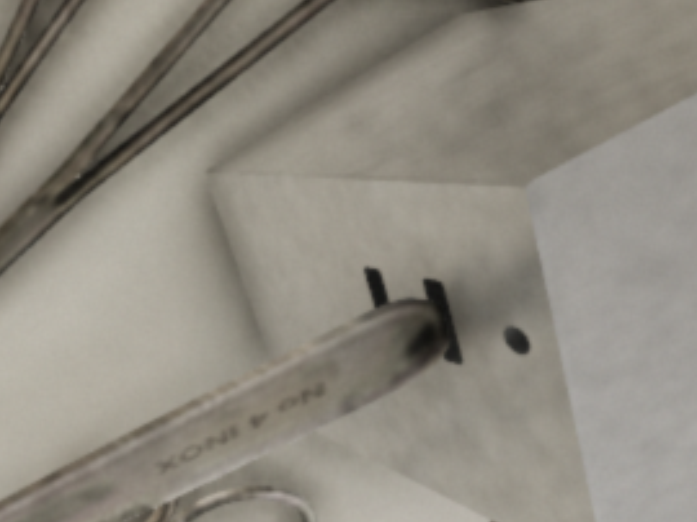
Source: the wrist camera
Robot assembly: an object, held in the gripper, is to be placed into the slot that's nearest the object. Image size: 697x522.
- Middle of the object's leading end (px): (441, 322)
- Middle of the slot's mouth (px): (443, 322)
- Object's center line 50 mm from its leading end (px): (73, 503)
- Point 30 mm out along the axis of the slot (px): (209, 437)
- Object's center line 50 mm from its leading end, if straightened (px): (69, 505)
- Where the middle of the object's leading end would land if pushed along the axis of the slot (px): (451, 317)
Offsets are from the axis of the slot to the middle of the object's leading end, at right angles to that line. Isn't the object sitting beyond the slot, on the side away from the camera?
No
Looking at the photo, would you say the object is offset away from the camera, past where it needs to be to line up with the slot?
No
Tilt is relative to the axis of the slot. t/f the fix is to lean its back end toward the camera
false
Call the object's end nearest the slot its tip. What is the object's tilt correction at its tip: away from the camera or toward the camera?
The tip needs 5° toward the camera.
